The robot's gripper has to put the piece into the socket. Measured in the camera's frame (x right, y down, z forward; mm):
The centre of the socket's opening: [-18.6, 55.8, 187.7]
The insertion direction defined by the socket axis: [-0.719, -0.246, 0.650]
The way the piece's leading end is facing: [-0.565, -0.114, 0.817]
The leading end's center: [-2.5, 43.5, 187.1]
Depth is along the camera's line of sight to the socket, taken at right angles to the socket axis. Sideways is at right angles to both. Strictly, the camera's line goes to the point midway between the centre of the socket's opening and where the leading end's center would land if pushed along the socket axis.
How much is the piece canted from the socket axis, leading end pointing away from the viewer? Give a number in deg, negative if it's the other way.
15

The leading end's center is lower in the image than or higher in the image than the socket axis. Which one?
higher

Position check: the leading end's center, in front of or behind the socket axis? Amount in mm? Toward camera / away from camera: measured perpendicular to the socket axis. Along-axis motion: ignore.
1.0 mm behind
